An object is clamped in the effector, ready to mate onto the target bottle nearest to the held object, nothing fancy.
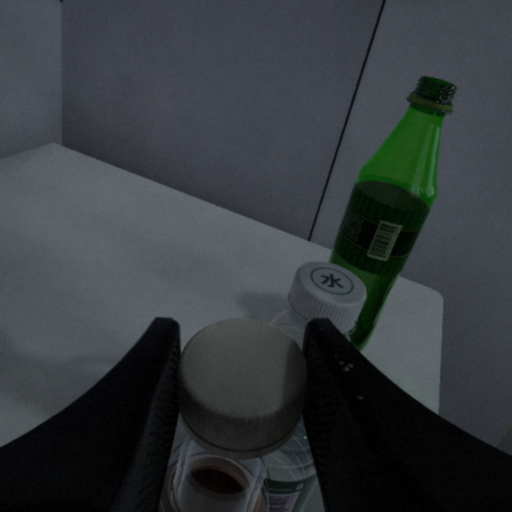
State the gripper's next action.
Tilt the object's tail end 8 deg right and 6 deg away from the camera, pivoting on its lower end. Then push it straight on.
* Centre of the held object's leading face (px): [241, 402]
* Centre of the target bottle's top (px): [224, 458]
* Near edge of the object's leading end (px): [225, 458]
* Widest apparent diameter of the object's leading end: 123 px
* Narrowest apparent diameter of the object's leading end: 104 px
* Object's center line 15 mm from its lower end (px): [243, 363]
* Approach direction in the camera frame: [-0.21, 0.83, 0.52]
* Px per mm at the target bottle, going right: 3.5
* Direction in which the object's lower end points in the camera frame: [-0.05, 0.80, 0.60]
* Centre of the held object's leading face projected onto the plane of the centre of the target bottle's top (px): [224, 457]
